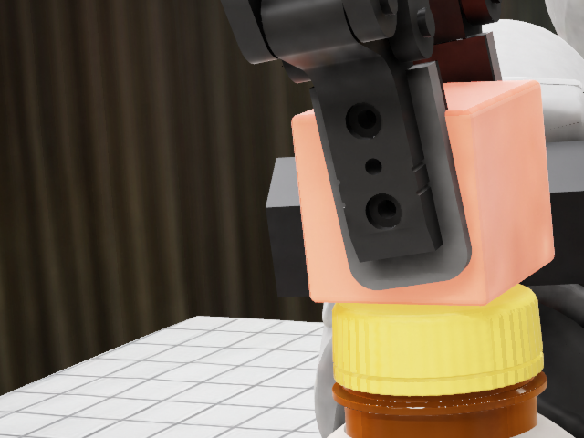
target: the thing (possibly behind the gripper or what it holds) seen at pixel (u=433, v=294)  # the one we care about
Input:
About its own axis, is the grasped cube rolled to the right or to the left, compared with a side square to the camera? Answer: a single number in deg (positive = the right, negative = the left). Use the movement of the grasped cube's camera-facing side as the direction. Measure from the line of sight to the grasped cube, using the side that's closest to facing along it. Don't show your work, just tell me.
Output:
-25
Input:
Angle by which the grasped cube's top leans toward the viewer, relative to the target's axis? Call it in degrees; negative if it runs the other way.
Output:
3
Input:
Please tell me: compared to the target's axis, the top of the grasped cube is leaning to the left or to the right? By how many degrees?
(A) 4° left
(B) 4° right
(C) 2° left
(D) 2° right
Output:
C
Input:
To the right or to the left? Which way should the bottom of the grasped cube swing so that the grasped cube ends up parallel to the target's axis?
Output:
Left
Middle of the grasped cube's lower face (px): [434, 281]
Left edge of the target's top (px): [333, 300]
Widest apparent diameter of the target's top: 200 px
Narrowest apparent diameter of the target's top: 38 px
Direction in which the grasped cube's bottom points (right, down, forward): [0.11, 0.98, 0.19]
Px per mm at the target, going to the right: 5.4
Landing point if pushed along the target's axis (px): [435, 293]
